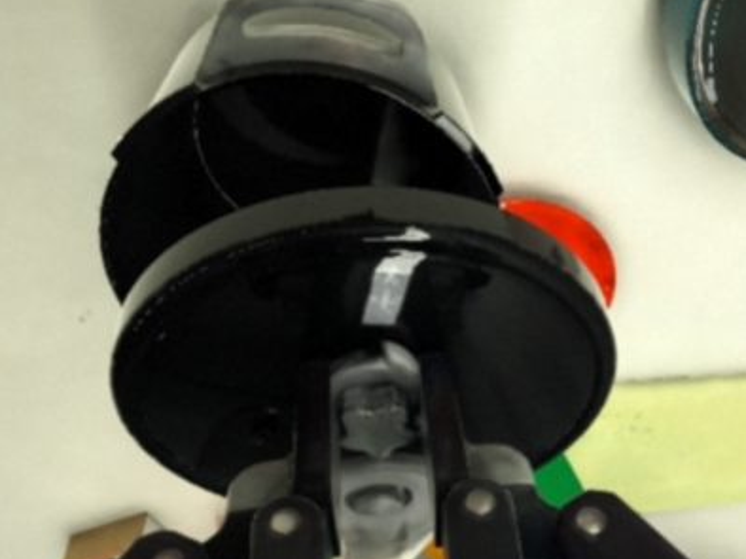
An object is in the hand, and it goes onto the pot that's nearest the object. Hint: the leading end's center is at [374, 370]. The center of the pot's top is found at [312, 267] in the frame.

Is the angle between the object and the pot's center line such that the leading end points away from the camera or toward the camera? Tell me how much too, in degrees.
toward, 9.1°

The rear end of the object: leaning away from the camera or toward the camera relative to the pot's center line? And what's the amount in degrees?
away, 9.1°

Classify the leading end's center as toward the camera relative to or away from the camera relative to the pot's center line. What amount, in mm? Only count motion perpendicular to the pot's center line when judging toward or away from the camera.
away, 6 mm

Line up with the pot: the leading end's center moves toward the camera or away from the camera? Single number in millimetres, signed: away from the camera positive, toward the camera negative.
-6
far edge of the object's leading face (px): [367, 484]
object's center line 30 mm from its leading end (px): [378, 473]
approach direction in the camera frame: [-0.12, -0.67, 0.73]
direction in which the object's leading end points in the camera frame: [-0.11, -0.78, 0.62]
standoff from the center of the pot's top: 37 mm
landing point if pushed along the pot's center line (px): [370, 284]
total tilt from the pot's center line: 9.1°
